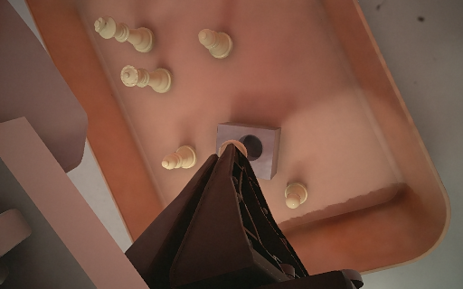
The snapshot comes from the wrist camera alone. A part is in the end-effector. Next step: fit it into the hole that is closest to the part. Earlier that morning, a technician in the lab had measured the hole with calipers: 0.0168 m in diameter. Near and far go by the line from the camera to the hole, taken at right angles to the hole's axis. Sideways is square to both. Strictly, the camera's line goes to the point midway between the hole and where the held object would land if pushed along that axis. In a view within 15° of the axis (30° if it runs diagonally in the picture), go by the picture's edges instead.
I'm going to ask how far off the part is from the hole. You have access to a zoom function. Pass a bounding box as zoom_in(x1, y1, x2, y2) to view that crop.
zoom_in(200, 110, 300, 210)
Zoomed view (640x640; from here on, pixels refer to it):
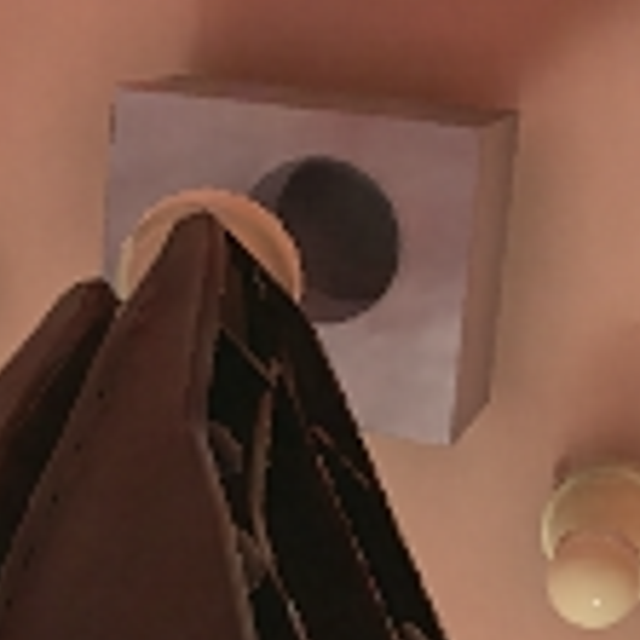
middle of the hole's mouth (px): [317, 241]
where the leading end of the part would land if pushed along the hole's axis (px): [311, 226]
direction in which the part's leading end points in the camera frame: [0.23, -0.33, 0.91]
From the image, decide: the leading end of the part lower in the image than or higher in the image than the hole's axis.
higher
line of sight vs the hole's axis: 17 degrees
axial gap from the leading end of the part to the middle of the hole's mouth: 31 mm
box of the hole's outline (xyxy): [235, 156, 401, 325]
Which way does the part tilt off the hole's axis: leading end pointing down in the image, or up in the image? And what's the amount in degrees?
Can't tell exactly from this view: probably between 19 degrees up and 12 degrees down. A closer look or another angle would help.
